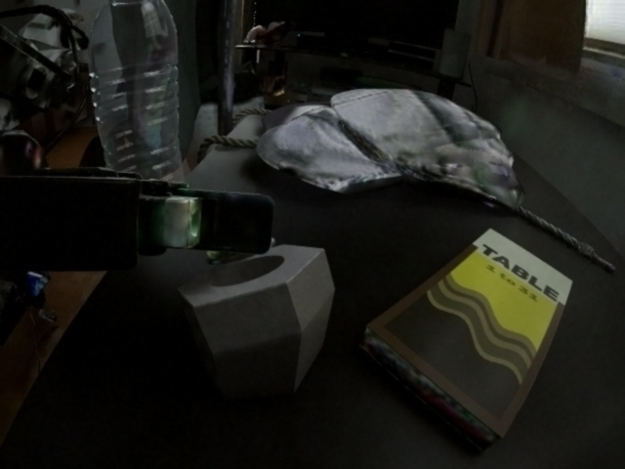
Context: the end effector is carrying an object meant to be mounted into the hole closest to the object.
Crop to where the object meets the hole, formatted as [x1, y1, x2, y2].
[160, 200, 310, 350]
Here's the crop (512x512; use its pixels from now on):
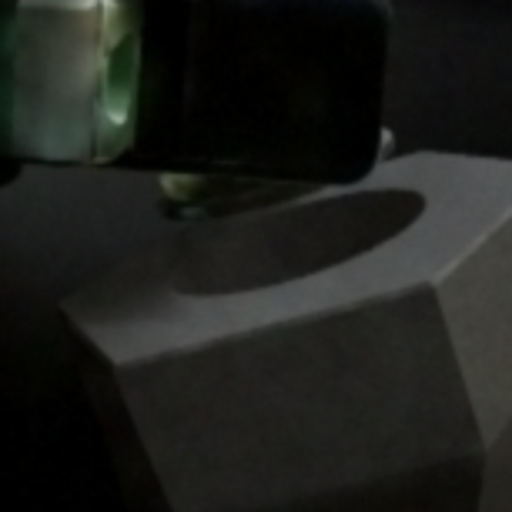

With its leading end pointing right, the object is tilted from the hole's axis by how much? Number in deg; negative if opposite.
-2

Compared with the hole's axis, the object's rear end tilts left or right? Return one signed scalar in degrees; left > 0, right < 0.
-2

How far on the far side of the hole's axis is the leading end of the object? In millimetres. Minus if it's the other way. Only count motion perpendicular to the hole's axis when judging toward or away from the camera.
2.9

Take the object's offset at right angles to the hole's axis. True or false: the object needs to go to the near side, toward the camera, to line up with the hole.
True
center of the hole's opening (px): (295, 238)
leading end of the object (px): (277, 180)
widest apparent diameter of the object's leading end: 247 px
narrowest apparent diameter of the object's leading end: 49 px
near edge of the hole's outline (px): (308, 275)
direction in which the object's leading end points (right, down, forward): [0.23, 0.95, 0.20]
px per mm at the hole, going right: 7.7
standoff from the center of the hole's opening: 7.4 mm
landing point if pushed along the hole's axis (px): (294, 233)
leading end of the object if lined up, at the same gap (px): (278, 185)
